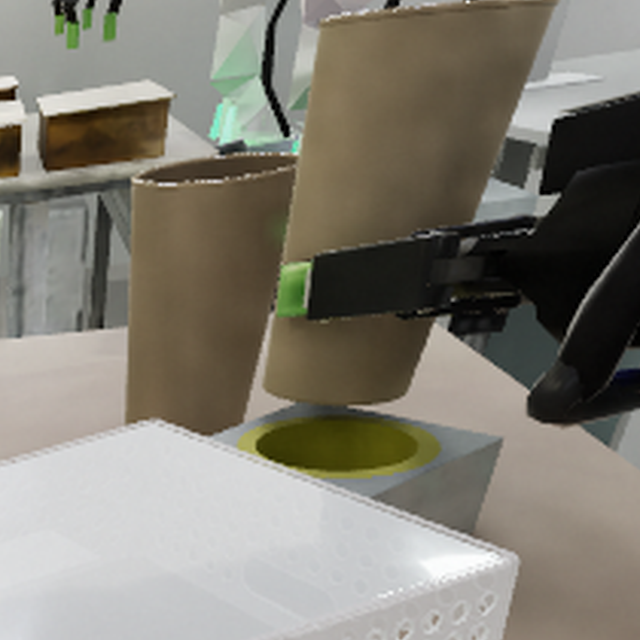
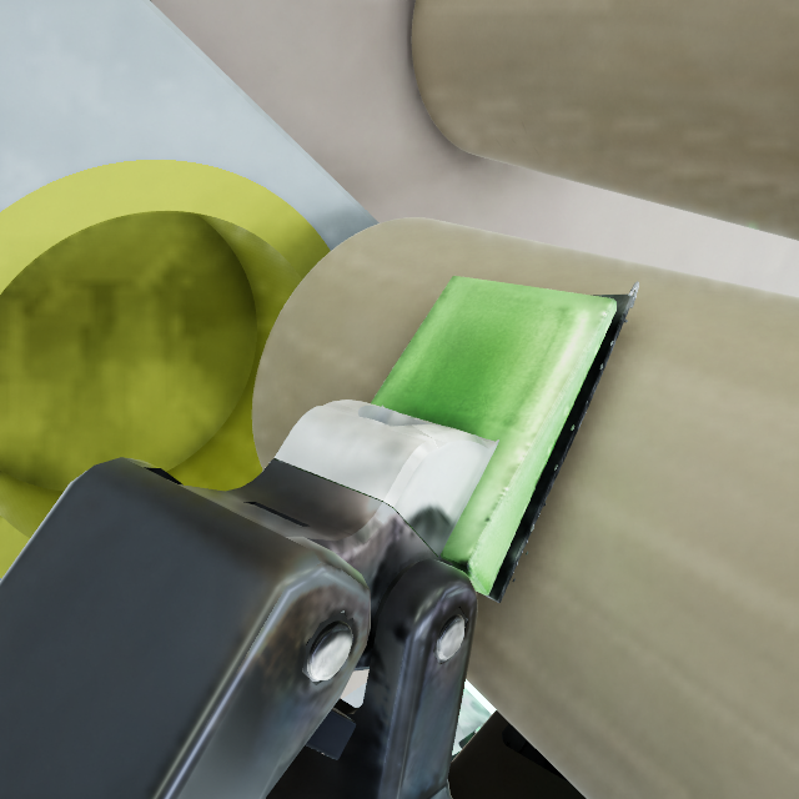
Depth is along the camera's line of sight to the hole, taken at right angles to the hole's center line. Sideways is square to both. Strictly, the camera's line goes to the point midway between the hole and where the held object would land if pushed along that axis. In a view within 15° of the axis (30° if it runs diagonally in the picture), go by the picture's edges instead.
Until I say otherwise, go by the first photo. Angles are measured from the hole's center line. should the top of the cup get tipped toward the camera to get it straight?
yes

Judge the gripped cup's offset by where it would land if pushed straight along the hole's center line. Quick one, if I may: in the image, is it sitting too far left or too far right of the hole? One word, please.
left

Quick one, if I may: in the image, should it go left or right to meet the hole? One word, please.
right

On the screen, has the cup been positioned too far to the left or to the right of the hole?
It has been positioned too far to the left.

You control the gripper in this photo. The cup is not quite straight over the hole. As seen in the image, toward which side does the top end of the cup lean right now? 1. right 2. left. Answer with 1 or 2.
1

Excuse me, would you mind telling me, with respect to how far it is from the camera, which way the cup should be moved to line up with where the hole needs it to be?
Nearer the camera
